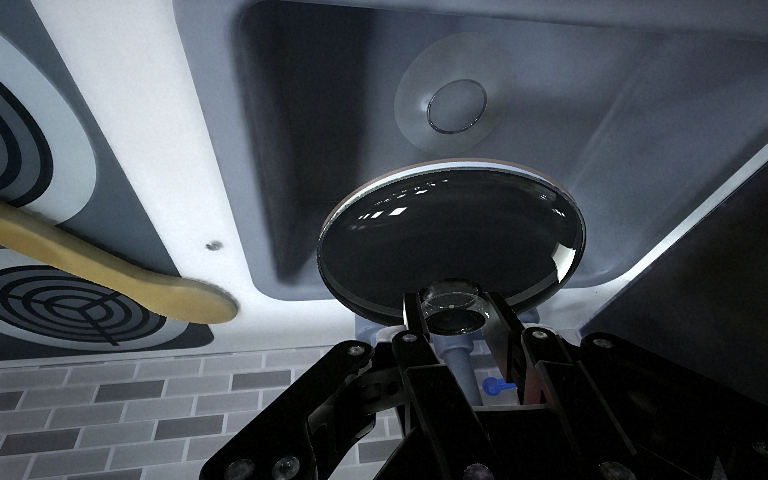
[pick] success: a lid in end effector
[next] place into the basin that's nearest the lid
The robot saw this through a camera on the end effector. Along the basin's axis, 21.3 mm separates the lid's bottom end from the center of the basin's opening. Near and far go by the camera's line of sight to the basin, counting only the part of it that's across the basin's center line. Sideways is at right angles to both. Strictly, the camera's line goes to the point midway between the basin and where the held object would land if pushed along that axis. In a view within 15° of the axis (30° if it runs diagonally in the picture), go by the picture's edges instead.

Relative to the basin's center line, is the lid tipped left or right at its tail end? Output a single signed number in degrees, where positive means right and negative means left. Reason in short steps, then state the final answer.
Leading end at (445, 256)
30 mm back along its center line: (452, 312)
If it were straight, that would be at (460, 310)
The difference has a component of 8.1 px left
At about 2.26 px/mm, that's 8.1 / 2.26 = 3.6 mm
Its tail end leans asin(3.6 / 30) = 7° that way, so its leading end points right
Answer: -7

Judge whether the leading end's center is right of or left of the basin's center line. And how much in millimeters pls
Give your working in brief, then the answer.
Leading end at (445, 256), basin at (498, 195)
Gap along the axis ≈ 21.3 mm
Pushed straight in, it lands at (435, 224)
Its miss has a component of 68.8 px left
Scale that way ≈ 2.0 px/mm
Offset = 68.8 / 2.0 = 34.4 mm
Answer: left, 34.4 mm

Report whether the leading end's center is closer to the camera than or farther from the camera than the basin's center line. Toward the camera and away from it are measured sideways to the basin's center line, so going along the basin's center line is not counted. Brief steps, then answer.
Leading end at (445, 256), basin at (498, 195)
Gap along the axis ≈ 21.3 mm
Pushed straight in, it lands at (435, 224)
Its miss has a component of 5.7 px farther from the camera
Scale that way ≈ 1.25 px/mm
Offset = 5.7 / 1.25 = 4.6 mm
Answer: farther

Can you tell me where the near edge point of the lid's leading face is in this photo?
(400, 168)

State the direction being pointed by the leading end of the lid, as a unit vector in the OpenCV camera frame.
[-0.01, -0.79, 0.61]

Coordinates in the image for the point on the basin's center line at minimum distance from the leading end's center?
(513, 227)
